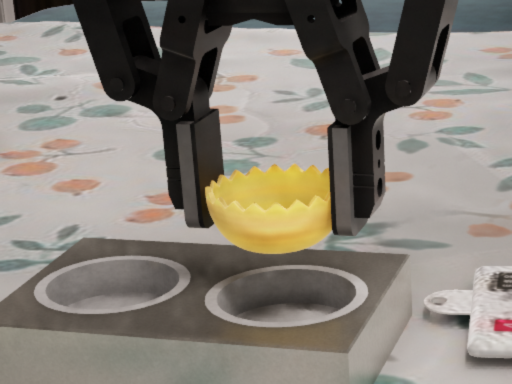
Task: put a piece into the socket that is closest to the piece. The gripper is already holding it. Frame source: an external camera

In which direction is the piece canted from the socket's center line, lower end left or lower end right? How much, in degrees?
0°
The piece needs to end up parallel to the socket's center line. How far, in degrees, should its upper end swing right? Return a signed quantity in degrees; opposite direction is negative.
0
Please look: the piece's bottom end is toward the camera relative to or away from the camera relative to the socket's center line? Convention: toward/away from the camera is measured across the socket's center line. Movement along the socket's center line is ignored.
Away
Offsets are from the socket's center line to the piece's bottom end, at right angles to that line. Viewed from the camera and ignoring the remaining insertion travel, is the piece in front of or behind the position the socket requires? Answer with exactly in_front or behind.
behind
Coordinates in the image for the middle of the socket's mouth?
(286, 294)
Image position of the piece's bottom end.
(278, 243)
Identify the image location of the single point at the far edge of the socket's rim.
(284, 269)
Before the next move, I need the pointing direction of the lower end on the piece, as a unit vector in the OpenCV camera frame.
[0.07, 0.95, 0.29]
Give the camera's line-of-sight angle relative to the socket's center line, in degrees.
68°
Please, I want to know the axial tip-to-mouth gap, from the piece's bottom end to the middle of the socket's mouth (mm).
14.9 mm
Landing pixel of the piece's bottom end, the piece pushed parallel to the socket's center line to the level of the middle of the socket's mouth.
(281, 283)
